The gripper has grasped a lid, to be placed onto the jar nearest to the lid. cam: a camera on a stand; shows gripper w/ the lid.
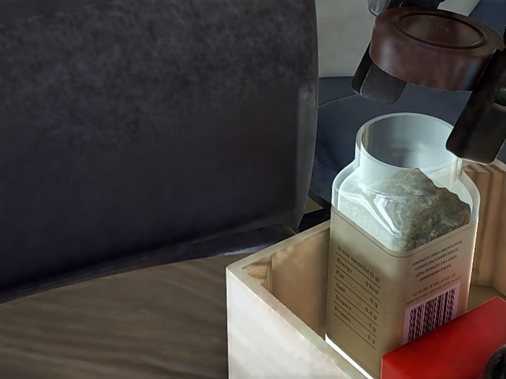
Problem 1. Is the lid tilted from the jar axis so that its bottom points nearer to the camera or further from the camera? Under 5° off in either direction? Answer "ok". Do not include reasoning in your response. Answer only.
Nearer
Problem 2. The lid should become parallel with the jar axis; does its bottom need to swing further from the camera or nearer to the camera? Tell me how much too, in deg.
8° further
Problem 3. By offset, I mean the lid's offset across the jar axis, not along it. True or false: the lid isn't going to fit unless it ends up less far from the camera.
True
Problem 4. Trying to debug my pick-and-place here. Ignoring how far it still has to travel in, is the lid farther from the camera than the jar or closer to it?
Farther
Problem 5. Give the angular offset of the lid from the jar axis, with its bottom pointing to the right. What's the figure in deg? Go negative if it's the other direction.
-7
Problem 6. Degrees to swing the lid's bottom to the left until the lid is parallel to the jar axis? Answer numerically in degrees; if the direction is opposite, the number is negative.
-7
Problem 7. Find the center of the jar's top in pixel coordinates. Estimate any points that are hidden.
x=410, y=141
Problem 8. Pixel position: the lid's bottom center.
x=432, y=63
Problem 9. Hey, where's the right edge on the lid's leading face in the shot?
x=497, y=76
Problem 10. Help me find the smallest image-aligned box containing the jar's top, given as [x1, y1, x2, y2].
[355, 112, 465, 171]
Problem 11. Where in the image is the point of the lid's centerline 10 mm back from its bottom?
x=439, y=36
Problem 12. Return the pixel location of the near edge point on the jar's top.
x=407, y=171
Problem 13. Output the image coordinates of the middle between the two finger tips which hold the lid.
x=416, y=131
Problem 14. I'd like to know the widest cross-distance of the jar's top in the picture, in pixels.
110
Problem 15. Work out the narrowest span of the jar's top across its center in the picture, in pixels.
58
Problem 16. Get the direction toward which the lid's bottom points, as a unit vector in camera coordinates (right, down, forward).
[-0.14, 0.87, 0.48]
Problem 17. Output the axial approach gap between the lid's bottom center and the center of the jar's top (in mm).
30.8
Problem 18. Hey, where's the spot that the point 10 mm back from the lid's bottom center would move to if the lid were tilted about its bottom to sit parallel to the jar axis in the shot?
x=435, y=37
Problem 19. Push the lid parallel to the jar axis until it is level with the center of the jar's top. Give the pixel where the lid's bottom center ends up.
x=425, y=139
